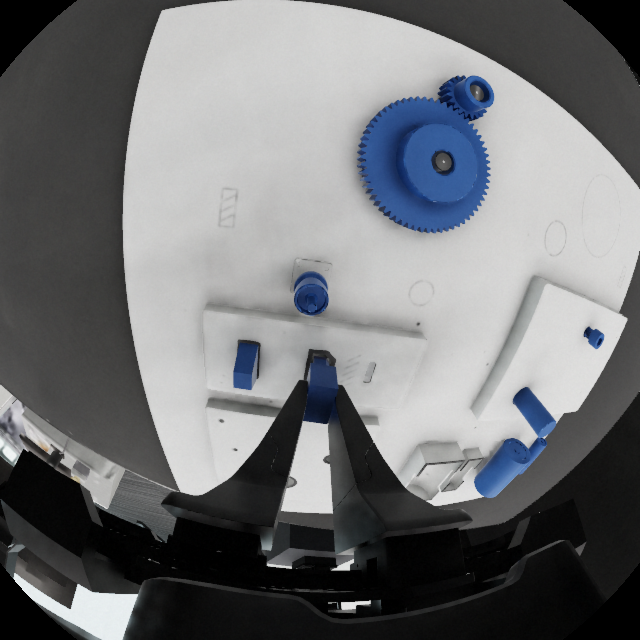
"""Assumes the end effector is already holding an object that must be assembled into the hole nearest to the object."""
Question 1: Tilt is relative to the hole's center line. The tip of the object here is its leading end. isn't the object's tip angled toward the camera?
no

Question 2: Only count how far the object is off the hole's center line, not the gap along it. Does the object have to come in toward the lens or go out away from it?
out
